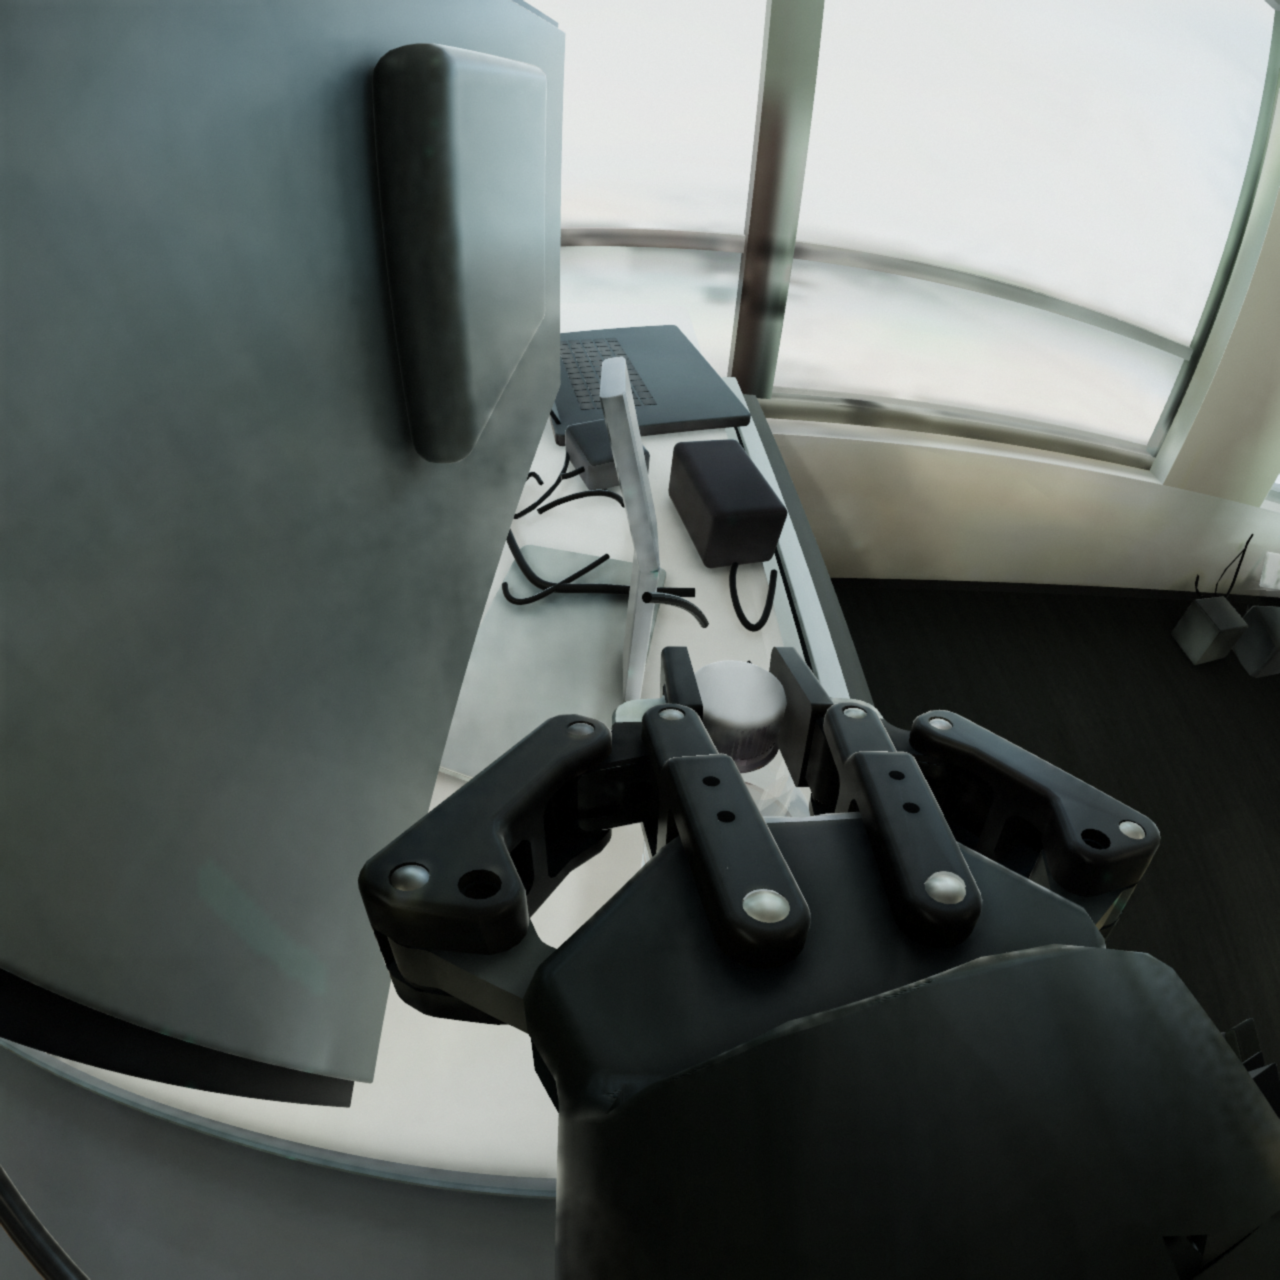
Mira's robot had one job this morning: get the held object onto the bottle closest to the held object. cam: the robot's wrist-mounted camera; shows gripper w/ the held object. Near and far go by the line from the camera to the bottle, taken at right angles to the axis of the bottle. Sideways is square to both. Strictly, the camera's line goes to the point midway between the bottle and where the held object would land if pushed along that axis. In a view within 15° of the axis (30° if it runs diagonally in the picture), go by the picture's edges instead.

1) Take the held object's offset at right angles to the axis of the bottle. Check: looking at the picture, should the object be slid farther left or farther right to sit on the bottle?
Farther right

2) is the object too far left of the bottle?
yes

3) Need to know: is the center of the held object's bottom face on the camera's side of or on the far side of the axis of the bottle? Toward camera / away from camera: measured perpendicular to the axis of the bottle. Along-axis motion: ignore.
camera's side

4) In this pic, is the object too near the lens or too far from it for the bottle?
Too near

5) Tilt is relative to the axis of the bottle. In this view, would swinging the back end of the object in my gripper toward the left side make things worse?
Yes

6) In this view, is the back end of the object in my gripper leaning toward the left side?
Yes

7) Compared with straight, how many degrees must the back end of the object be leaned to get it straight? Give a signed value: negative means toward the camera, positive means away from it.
-9.7°

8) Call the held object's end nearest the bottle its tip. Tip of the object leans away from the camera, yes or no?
No

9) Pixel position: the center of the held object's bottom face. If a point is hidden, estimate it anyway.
[729, 736]

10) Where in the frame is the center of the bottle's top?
[756, 760]

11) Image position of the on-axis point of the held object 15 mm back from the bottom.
[737, 694]

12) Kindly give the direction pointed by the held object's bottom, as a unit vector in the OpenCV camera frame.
[-0.04, 0.80, 0.60]

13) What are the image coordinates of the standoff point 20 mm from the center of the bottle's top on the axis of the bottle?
[769, 721]

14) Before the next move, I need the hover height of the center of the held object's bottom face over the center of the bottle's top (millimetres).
18.5 mm

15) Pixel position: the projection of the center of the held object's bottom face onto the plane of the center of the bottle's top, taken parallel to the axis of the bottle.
[719, 771]

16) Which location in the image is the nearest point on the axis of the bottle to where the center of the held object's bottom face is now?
[768, 724]

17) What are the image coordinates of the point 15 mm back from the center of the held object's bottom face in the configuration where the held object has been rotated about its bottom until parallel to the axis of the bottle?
[738, 702]
